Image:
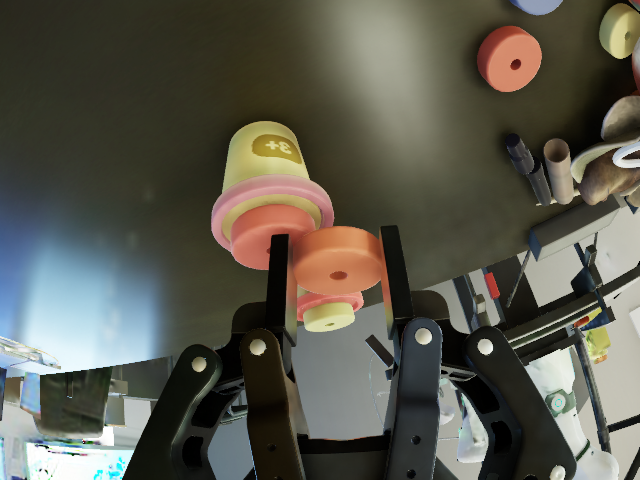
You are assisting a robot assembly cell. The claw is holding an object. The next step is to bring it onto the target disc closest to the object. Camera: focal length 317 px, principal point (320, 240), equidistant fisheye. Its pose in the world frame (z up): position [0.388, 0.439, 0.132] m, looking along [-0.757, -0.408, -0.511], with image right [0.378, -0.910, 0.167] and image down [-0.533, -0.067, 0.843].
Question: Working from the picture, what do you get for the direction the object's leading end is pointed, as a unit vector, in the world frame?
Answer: [-0.01, -0.17, -0.99]

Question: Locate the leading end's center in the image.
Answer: (337, 252)

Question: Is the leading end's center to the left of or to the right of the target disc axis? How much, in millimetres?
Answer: right, 25.2 mm

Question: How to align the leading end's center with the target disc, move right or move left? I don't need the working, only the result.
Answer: left

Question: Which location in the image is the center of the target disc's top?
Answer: (275, 251)

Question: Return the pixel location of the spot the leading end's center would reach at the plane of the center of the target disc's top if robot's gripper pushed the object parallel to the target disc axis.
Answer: (334, 240)

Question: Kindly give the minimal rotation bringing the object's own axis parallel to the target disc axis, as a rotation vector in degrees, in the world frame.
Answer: [10, 0, 0]

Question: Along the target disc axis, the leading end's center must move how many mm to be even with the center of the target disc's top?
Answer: 6.0 mm

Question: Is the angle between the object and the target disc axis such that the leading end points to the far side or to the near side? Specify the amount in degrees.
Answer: far side, 5°

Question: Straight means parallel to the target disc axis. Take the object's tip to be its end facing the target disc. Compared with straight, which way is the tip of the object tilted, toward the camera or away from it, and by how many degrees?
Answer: Away from the camera, 5°

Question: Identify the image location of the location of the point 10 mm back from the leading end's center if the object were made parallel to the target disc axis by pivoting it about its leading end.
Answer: (342, 274)

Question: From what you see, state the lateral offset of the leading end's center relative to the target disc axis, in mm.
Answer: 25.2 mm
